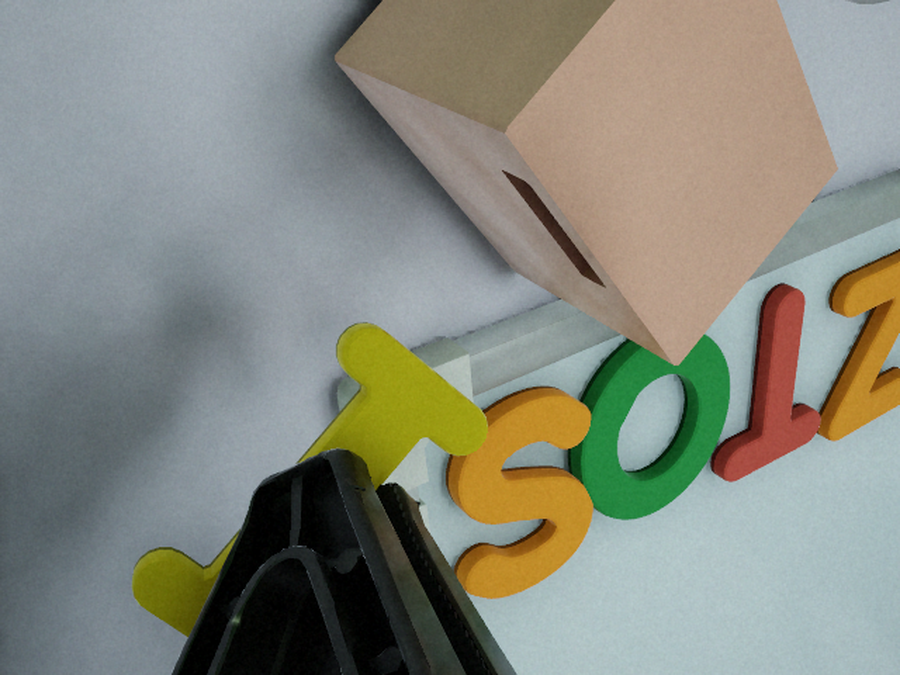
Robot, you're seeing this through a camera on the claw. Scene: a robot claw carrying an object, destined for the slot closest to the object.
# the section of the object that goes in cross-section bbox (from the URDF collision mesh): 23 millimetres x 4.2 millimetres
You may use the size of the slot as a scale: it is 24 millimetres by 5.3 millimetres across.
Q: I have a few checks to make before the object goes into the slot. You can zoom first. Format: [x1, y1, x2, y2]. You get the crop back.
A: [260, 20, 690, 450]
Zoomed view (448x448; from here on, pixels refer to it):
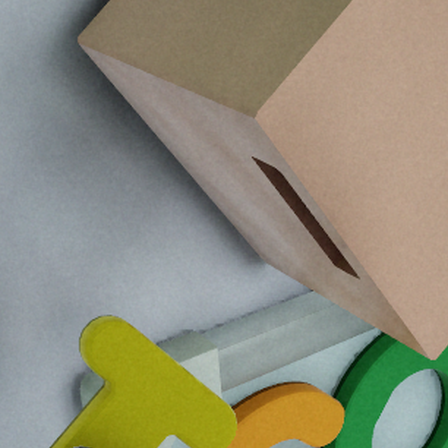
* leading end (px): (180, 363)
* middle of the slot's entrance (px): (309, 221)
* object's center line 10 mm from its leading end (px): (127, 426)
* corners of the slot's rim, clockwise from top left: (250, 155), (278, 169), (362, 281), (335, 266)
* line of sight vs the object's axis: 88 deg
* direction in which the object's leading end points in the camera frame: [0.64, -0.76, 0.07]
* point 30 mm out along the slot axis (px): (153, 408)
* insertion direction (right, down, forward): [0.64, -0.76, 0.07]
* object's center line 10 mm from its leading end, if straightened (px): (127, 426)
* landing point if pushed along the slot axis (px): (303, 217)
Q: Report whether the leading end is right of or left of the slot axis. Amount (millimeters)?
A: left, 0.9 mm
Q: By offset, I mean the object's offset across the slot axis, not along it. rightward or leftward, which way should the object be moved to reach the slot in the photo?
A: rightward
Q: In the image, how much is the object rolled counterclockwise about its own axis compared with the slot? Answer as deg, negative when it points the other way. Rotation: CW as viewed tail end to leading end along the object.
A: 27
